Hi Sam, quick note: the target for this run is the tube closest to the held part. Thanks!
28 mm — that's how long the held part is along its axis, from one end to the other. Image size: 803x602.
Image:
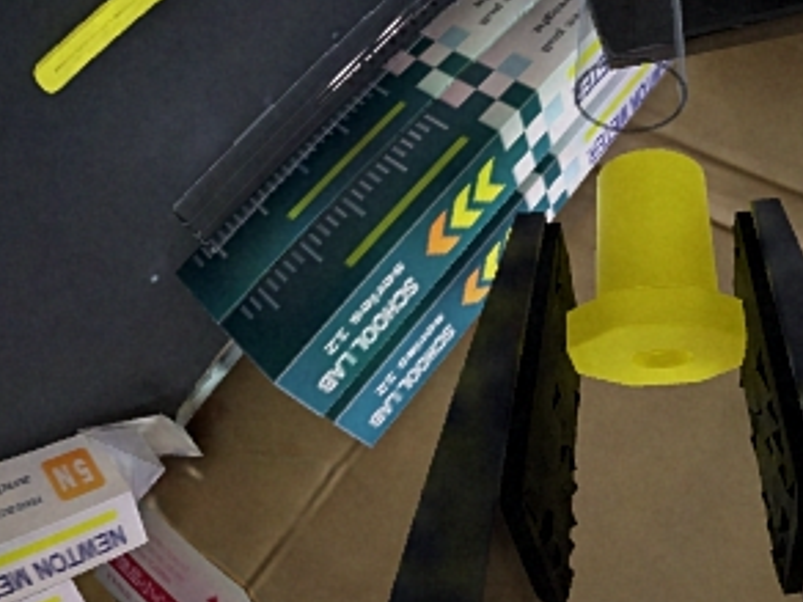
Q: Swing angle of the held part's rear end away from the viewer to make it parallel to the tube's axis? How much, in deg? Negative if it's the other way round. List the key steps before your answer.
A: If it were straight, the held part would be seen about 55° from end-on
It's seen about 56° from end-on
Its rear end leans 56 - 55 = 1° away from the viewer, so its leading end points toward the viewer
=> -1
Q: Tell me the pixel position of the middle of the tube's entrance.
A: [630, 98]
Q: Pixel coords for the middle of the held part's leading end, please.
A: [650, 179]
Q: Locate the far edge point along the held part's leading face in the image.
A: [651, 206]
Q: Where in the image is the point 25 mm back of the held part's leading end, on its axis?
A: [659, 335]
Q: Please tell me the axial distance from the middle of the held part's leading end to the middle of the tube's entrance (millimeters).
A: 16.4 mm
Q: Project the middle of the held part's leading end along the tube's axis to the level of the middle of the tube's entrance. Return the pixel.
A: [648, 97]
